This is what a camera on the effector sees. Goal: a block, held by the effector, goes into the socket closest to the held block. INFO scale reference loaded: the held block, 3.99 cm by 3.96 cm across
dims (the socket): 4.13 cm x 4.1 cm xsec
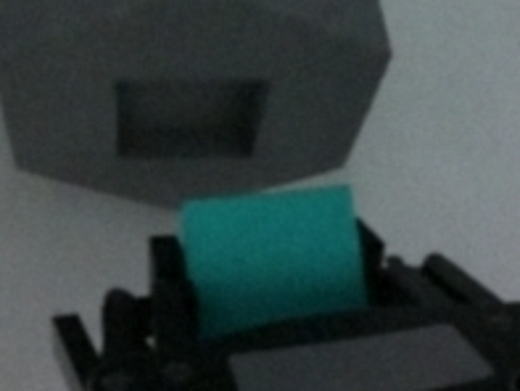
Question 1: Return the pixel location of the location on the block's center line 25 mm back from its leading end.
[267, 308]

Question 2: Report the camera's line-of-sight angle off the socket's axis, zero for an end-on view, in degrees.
58 degrees

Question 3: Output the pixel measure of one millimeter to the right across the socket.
3.6

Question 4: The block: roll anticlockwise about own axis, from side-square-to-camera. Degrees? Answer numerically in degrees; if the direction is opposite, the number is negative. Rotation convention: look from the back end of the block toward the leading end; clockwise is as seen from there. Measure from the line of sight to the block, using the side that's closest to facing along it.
-8

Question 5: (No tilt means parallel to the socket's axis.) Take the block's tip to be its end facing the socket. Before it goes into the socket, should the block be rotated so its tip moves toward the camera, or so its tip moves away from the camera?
It should be rotated so its tip moves away from the camera.

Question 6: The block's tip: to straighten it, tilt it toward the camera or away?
Away, by 13°.

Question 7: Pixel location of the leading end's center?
[257, 210]

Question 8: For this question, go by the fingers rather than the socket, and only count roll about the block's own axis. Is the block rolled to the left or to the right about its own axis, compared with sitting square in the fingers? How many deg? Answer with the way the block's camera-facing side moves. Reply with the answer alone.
Left, 5 degrees

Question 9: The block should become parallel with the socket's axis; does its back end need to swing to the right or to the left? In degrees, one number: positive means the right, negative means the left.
-2

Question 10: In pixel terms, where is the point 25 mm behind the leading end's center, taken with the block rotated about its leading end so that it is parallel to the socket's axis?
[264, 303]

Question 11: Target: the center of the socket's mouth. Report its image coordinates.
[187, 122]

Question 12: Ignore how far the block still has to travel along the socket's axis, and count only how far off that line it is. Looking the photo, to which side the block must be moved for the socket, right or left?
Left

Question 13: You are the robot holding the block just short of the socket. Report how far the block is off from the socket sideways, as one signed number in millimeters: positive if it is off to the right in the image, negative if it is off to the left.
+17.1 mm

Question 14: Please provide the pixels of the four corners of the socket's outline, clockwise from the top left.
[112, 80], [271, 79], [251, 157], [114, 158]

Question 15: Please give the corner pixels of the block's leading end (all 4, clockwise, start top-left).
[181, 200], [351, 183], [318, 218], [177, 232]

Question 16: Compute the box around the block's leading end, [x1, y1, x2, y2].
[177, 183, 351, 232]

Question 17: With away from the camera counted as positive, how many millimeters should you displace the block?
4.6 mm

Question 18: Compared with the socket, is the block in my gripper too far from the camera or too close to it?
It's too close to the camera.
